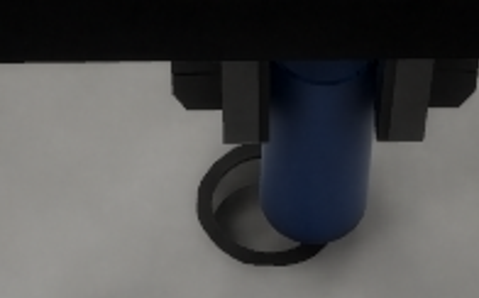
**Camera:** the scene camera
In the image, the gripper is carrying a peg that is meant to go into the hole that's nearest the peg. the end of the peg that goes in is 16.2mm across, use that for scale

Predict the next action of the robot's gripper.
Tilt the peg's upper end 4 degrees away from the camera, pivoting on its lower end. Shift the peg 0.0067 m left. Then slide it straight in.

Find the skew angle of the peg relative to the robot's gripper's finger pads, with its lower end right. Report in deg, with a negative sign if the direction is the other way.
0

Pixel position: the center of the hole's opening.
(268,203)

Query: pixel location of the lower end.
(313,197)

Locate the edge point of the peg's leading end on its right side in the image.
(367,200)

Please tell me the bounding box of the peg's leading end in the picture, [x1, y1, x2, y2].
[259, 150, 367, 245]

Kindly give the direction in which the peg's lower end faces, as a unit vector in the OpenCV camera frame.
[0.00, 0.44, 0.90]

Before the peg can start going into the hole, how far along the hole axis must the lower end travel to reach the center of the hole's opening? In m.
0.0027 m

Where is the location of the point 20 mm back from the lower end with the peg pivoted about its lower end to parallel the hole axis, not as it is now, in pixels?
(317,127)

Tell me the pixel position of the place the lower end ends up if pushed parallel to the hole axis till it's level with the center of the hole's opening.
(313,206)
